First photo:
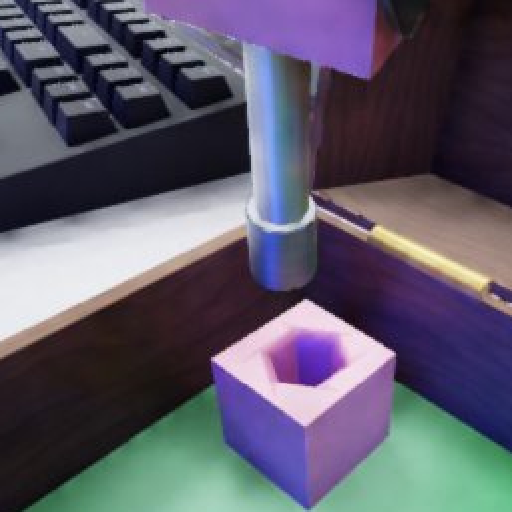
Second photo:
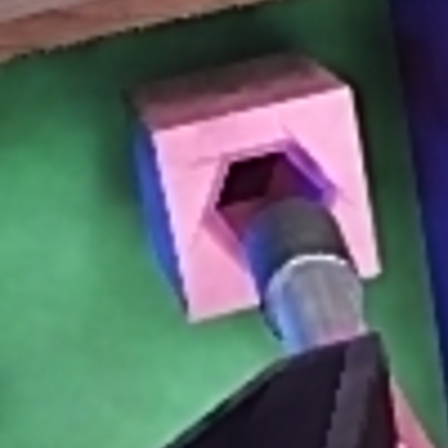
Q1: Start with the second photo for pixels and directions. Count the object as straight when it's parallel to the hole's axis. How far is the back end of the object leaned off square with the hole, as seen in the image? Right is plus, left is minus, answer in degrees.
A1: -5°
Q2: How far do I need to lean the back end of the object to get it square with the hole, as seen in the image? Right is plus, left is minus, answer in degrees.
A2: 5°
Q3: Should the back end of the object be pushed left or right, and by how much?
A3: Right, 5°
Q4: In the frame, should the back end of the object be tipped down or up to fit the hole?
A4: up
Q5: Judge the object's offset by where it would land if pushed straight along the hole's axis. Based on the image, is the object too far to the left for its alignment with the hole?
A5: Yes
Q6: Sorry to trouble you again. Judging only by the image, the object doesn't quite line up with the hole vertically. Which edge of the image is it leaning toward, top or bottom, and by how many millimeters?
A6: Top, 2.2 mm
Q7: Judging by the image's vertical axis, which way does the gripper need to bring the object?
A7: Down
